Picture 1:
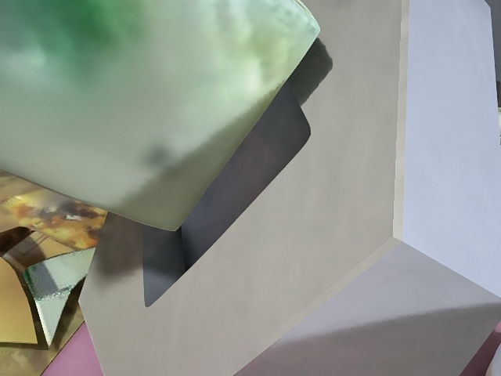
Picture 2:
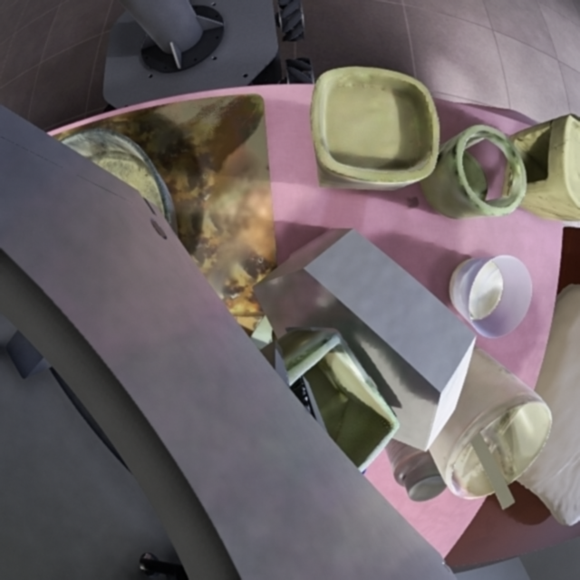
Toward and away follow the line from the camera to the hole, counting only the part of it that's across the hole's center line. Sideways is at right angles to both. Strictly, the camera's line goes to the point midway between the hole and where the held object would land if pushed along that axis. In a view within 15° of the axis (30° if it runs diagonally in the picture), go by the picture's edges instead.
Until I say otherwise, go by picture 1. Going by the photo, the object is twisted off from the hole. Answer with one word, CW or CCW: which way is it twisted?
CCW
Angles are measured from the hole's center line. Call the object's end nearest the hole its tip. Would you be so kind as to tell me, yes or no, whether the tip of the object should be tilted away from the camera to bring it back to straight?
Yes
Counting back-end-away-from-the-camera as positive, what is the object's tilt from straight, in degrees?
3 degrees
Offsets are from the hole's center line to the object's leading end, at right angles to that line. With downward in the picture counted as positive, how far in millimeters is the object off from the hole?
-21 mm
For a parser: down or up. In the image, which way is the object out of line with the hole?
up
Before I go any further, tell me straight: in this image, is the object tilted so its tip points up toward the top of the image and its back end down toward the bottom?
Yes
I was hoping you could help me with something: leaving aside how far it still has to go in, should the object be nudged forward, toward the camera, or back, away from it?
back
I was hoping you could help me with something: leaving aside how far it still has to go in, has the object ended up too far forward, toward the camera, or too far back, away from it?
forward
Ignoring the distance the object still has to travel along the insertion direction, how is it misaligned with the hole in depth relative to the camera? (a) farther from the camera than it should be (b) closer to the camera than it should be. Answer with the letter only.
b
